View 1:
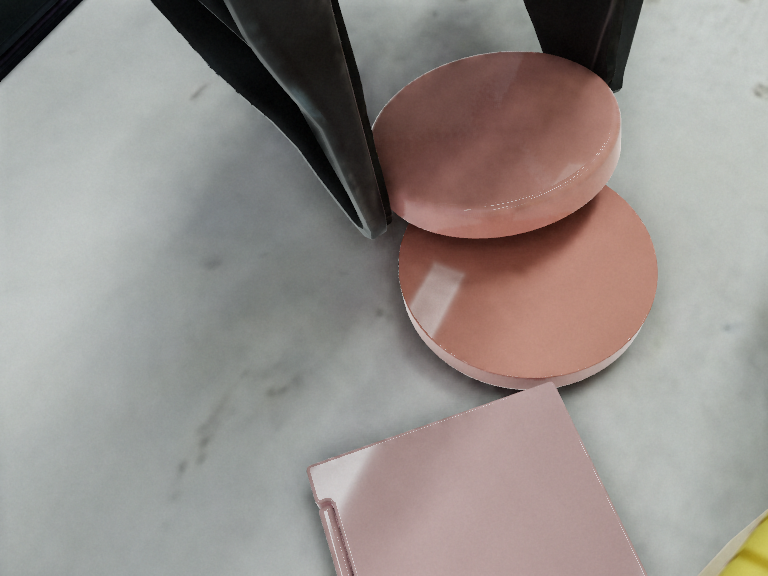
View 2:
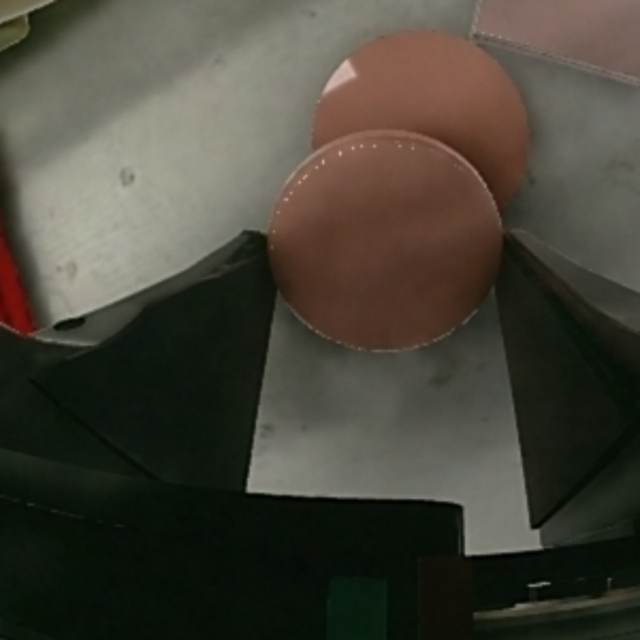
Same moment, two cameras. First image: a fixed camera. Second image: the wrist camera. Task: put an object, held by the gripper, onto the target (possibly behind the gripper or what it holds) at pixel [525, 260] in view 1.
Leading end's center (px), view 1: (493, 150)
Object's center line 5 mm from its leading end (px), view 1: (491, 133)
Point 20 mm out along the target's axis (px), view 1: (532, 207)
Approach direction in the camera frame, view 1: [0.09, 0.51, 0.86]
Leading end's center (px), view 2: (384, 241)
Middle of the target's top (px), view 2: (421, 138)
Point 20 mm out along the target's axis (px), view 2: (426, 138)
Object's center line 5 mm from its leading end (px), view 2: (385, 249)
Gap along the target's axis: 6.4 mm
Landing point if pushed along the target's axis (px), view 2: (384, 236)
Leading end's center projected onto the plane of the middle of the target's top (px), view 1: (492, 167)
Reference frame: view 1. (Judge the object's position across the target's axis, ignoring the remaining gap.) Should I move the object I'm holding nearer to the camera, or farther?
I should move it nearer.
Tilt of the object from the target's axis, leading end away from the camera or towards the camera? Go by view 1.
Towards
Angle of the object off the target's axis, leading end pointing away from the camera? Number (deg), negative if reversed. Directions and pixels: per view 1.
-10
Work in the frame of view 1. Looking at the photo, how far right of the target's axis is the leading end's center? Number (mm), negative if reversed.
-9.1
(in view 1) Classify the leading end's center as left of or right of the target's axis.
Left
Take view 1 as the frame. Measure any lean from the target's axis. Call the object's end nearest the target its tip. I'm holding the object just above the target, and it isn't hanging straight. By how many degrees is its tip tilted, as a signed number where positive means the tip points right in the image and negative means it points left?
9°
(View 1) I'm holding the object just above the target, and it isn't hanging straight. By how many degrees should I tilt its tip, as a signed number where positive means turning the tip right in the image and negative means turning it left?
-9°
